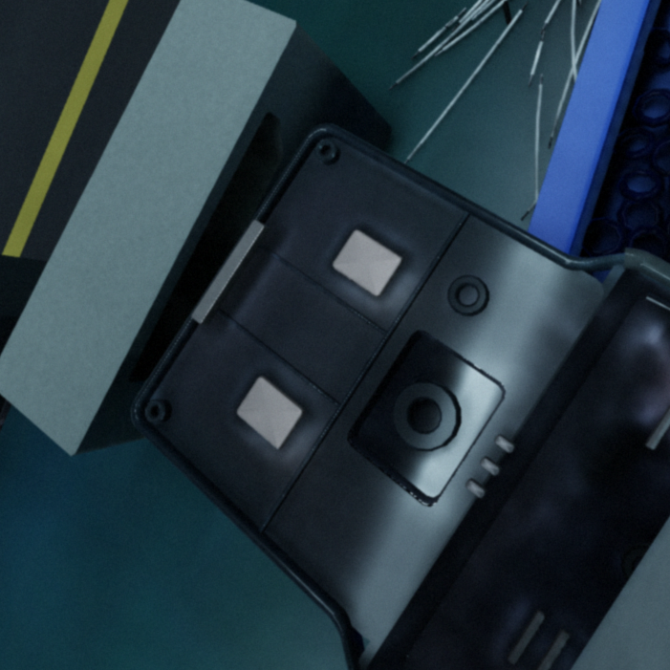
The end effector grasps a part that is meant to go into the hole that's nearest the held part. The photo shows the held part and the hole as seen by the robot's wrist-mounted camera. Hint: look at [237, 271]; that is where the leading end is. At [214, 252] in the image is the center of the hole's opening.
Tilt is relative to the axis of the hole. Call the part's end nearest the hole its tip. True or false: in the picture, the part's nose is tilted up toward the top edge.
True
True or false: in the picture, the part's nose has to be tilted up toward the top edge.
False
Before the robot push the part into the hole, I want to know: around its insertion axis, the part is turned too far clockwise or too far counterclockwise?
Too far clockwise
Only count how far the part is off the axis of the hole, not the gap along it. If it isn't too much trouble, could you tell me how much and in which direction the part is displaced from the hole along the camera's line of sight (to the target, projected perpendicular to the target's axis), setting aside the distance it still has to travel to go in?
19.8 mm toward the camera
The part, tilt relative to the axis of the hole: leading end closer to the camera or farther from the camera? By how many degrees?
Farther, 1.6°
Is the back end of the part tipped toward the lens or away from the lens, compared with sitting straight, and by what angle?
Toward the lens, 1.6°
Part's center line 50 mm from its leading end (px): [400, 392]
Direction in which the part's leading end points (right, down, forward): [-0.77, -0.50, 0.38]
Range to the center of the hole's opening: 18.0 cm
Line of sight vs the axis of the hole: 57.4°
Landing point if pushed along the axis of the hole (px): [176, 233]
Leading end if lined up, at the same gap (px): [270, 287]
